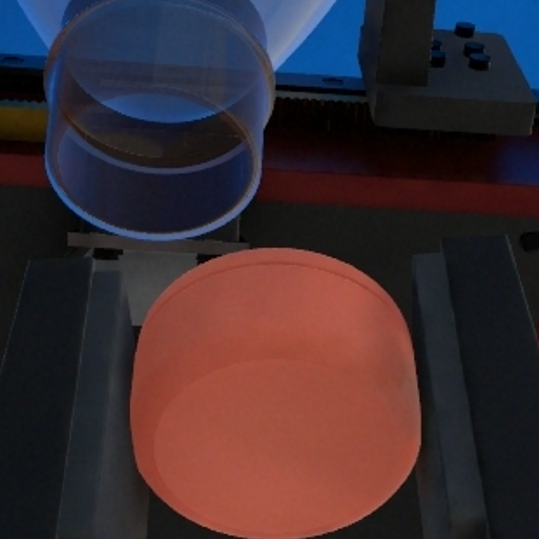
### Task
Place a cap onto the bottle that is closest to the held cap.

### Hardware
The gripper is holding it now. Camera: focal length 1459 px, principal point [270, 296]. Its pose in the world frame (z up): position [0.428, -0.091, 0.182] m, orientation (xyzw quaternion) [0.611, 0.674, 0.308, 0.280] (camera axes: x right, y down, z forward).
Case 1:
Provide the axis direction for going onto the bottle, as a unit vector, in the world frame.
[0.00, 0.00, -1.00]
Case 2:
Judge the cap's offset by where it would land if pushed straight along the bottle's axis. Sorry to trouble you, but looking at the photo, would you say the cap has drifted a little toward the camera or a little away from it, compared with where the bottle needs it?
away
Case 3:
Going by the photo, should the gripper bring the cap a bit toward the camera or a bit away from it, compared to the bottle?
A bit toward the camera, 4 mm.
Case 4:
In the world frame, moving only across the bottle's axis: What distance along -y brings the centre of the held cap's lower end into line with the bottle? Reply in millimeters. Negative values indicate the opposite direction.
14
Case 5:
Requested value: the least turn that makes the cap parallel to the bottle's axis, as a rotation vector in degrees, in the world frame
[-1, 10, 0]
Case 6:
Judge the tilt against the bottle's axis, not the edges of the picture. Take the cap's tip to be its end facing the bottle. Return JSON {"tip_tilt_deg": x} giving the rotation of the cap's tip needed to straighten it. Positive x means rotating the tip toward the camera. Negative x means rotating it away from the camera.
{"tip_tilt_deg": 10}
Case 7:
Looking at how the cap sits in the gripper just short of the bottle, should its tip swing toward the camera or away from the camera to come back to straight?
Its tip should swing 10° toward the camera.
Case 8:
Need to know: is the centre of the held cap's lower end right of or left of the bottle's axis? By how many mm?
right, 14 mm
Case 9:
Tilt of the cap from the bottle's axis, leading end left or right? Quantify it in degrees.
0°
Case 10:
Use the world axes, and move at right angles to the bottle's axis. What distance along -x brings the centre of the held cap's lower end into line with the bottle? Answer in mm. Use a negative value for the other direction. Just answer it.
3
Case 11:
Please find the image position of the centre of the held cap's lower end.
[274, 353]
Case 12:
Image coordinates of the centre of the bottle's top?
[153, 166]
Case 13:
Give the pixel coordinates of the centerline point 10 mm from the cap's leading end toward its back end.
[275, 416]
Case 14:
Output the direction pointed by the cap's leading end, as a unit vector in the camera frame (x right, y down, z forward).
[0.00, -0.63, 0.78]
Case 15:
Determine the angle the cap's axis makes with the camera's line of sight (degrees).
41°
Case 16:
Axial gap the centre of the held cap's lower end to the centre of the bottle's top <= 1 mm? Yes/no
no
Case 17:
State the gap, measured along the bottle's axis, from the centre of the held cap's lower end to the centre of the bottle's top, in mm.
24 mm
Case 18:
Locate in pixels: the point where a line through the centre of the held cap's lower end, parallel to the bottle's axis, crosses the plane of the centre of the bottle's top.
[274, 193]
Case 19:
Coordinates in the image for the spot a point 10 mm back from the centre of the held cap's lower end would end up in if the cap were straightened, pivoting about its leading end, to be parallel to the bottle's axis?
[274, 428]
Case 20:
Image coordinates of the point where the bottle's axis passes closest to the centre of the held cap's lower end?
[141, 327]
